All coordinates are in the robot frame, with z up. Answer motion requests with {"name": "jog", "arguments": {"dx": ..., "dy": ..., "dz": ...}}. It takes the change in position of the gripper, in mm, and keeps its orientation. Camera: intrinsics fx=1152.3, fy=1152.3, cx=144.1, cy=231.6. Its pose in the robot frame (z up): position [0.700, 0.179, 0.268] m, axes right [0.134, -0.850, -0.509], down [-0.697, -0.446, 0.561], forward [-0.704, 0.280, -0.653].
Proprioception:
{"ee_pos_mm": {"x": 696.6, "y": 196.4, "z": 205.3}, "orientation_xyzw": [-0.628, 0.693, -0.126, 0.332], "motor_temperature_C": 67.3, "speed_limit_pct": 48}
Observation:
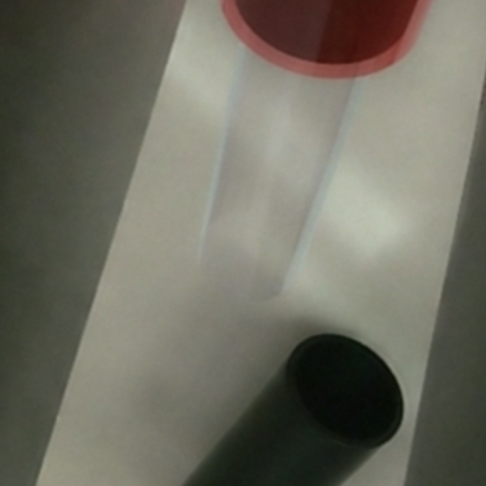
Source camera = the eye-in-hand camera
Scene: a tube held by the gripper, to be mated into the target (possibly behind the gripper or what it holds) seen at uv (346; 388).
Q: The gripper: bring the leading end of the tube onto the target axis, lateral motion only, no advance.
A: {"name": "jog", "arguments": {"dx": -3.5, "dy": -15.4, "dz": -1.5}}
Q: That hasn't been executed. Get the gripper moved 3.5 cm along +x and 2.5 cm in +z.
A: {"name": "jog", "arguments": {"dx": 35.0, "dy": 0.0, "dz": 25.0}}
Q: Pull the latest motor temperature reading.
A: 67.3 C
